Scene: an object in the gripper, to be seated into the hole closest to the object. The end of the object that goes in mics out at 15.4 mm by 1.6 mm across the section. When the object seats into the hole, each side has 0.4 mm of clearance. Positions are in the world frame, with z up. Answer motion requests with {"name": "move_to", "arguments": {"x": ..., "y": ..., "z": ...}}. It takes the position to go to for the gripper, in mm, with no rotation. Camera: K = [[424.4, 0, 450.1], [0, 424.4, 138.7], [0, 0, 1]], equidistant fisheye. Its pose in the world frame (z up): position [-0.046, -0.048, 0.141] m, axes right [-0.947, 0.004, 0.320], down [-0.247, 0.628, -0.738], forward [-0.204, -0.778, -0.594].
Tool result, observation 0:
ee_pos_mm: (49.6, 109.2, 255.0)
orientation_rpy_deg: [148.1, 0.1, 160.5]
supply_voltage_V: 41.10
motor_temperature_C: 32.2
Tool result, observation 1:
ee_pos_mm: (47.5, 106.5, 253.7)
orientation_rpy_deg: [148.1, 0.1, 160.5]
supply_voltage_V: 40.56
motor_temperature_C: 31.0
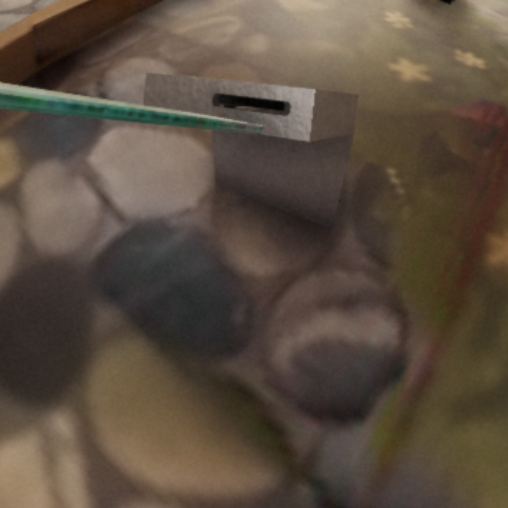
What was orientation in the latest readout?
[148.1, 0.1, 160.5]
